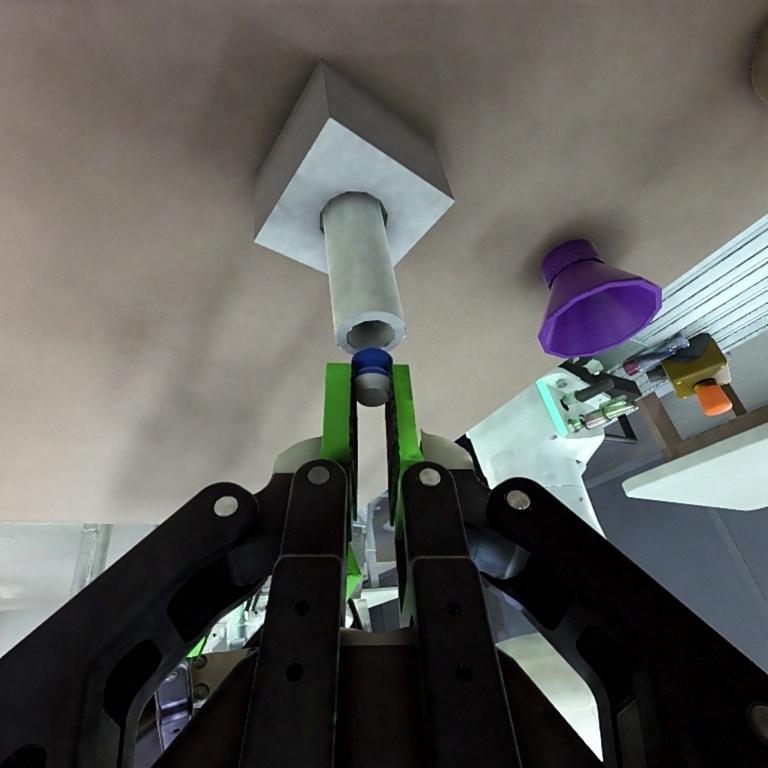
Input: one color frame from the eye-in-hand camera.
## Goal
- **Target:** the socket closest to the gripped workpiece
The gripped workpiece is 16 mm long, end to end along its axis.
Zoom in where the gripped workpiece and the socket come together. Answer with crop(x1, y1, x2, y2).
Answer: crop(300, 310, 430, 440)
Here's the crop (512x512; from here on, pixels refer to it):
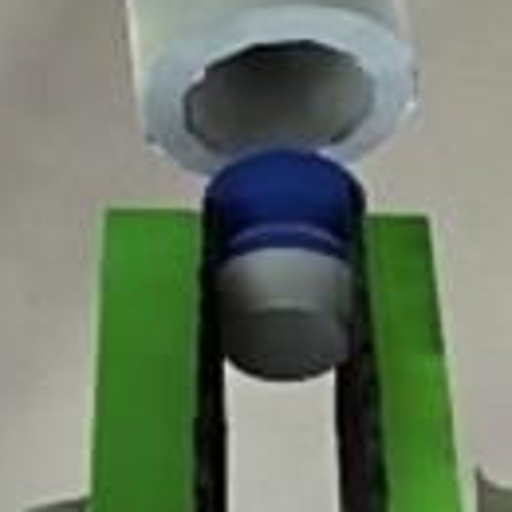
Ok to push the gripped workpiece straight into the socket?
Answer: No. Tilt the gripped workpiece's rear end 6.4 degrees right and 6.4 degrees to the far side, pivoting on its leading end. Shift the gripped workpiece 0.6 mm right and 5.1 mm to the near side. Then slide it straight in.
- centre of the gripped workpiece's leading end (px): (284, 183)
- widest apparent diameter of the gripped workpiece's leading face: 146 px
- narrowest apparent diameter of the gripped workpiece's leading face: 97 px
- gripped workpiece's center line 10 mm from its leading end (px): (284, 282)
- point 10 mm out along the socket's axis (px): (296, 208)
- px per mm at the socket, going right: 12.8
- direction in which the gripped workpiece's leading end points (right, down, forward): [-0.02, -0.79, 0.62]
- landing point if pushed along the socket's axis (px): (278, 144)
